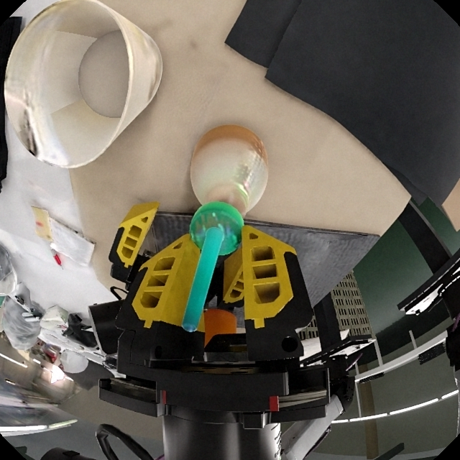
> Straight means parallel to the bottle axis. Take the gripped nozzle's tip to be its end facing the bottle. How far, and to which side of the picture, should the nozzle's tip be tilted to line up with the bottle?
6.0° to the left
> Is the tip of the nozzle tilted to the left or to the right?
The tip is tilted to the right.
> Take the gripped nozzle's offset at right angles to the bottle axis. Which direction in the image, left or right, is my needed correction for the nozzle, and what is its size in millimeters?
Right, 4.6 mm
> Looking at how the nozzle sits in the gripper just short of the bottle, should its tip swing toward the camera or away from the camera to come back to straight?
Its tip should swing 11.7° toward the camera.
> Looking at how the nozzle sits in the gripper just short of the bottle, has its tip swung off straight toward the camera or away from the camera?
Its tip has swung 11.7° away from the camera.
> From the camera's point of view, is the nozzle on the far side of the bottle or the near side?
The far side
